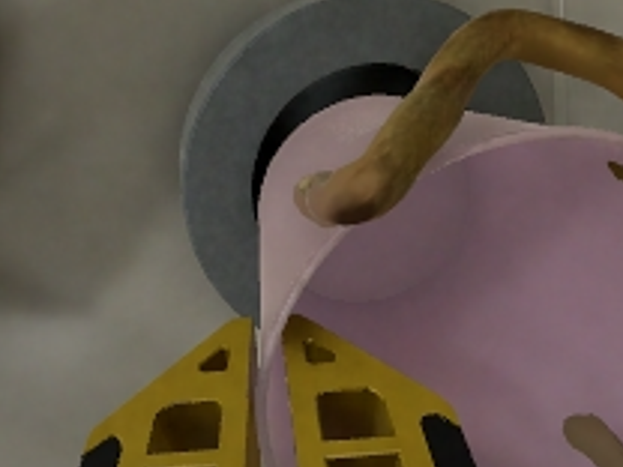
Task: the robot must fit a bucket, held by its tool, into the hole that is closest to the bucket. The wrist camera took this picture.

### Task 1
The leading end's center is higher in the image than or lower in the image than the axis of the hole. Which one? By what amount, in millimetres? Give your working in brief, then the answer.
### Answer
Leading end at (368, 203), hole at (372, 185)
Gap along the axis ≈ 5.8 mm
Pushed straight in, it lands at (363, 198)
Its miss has a component of 12.8 px down in the image
Scale that way ≈ 3.01 px/mm
Offset = 12.8 / 3.01 = 4.3 mm
Answer: 4.3 mm lower

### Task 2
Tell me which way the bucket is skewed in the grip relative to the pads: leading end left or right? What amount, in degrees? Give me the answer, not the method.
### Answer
9 degrees left

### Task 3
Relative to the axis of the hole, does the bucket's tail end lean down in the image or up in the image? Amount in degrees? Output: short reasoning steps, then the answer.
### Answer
Leading end at (368, 203)
50 mm back along its center line: (431, 280)
If it were straight, that would be at (427, 265)
The difference has a component of 15.6 px down in the image
At about 3.81 px/mm, that's 15.6 / 3.81 = 4.1 mm
Its tail end leans asin(4.1 / 50) = 5° that way, so its leading end points up in the image
Answer: 5 degrees down

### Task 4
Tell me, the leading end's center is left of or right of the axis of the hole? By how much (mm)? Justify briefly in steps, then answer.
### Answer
Leading end at (368, 203), hole at (372, 185)
Gap along the axis ≈ 5.8 mm
Pushed straight in, it lands at (363, 198)
Its miss has a component of 8.8 px left
Scale that way ≈ 3.04 px/mm
Offset = 8.8 / 3.04 = 2.9 mm
Answer: 2.9 mm left
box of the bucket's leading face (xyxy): [258, 95, 474, 303]
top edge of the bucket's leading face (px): (375, 94)
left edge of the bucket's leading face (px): (257, 210)
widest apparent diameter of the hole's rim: 245 px
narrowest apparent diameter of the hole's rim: 225 px
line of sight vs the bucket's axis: 29 degrees
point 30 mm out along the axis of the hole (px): (404, 214)
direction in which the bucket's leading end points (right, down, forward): [-0.17, -0.32, 0.93]
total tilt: 5 degrees
